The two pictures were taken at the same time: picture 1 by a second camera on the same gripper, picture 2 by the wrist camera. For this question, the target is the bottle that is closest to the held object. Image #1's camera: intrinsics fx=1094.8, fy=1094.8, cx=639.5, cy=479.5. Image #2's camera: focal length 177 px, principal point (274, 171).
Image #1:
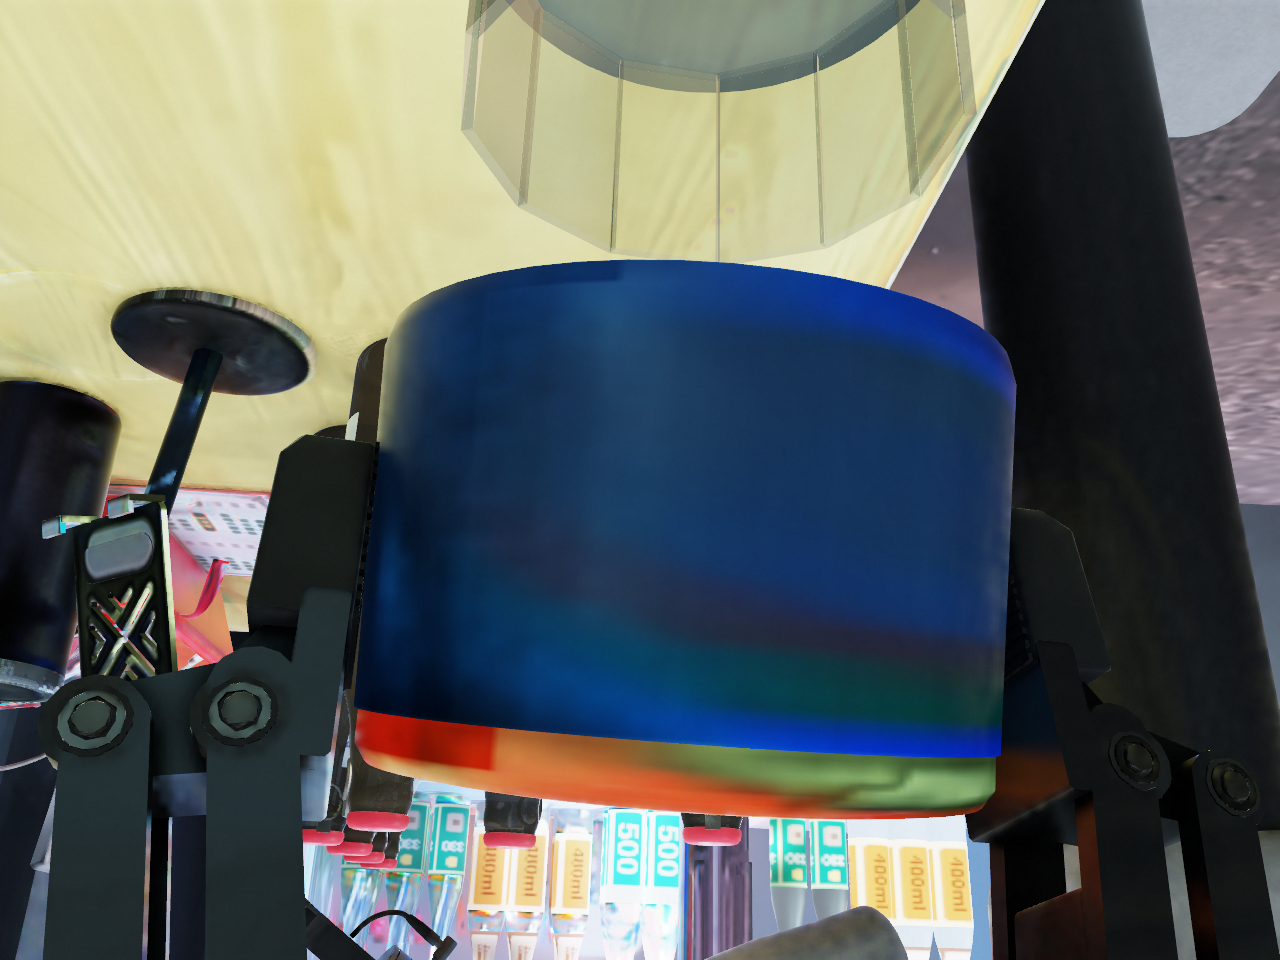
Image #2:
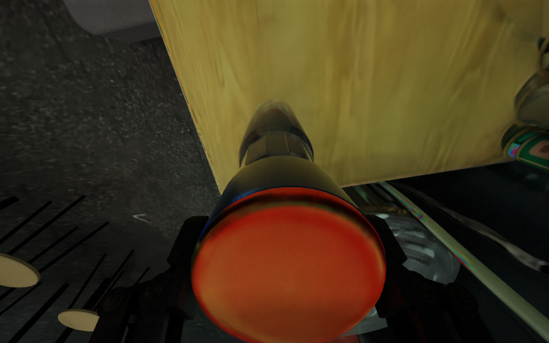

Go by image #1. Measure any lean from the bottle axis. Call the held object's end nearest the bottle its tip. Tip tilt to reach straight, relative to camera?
12° away from the camera.
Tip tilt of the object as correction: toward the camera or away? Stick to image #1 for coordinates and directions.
As correction, the tip should be tilted 12° away from the camera.
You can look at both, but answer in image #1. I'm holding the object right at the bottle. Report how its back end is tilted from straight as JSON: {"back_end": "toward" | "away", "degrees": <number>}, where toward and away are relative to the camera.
{"back_end": "away", "degrees": 12}
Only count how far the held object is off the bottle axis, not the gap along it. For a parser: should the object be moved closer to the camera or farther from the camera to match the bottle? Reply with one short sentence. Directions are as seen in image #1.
It should be moved closer to the camera.
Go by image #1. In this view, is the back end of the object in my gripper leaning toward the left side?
Yes
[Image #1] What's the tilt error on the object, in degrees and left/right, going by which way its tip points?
3° right
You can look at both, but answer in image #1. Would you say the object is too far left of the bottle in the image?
Yes
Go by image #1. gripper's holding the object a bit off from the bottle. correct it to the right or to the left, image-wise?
to the right
